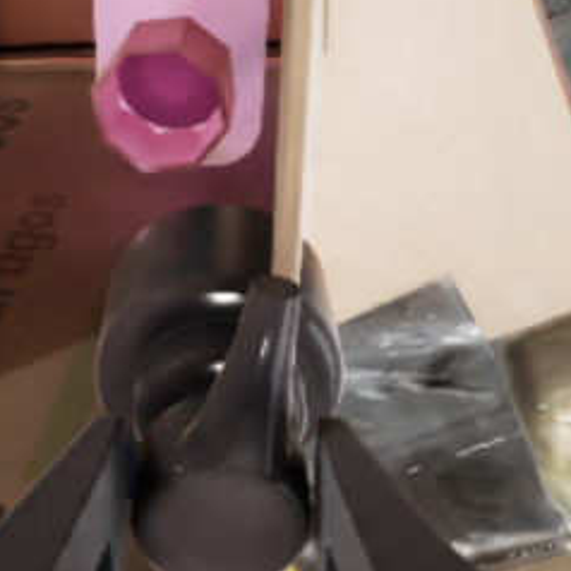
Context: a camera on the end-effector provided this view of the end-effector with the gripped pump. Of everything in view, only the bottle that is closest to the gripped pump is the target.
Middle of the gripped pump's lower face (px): [218, 301]
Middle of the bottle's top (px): [160, 111]
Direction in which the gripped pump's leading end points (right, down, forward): [0.00, -0.47, 0.88]
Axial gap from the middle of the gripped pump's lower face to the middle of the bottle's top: 54 mm
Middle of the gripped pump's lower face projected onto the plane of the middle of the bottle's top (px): [237, 159]
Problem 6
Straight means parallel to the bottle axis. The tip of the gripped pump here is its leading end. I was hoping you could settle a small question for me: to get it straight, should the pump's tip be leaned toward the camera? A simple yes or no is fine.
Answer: Yes
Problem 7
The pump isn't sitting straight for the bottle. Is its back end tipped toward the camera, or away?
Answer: Toward
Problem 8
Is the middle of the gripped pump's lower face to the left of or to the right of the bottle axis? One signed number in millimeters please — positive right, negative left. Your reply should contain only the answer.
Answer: 18
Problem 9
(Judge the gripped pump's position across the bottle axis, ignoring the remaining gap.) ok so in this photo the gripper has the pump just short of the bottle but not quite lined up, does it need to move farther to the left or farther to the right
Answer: farther to the left
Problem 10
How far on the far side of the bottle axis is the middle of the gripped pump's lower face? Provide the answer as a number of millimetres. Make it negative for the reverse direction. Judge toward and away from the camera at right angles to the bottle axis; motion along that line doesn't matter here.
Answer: 7
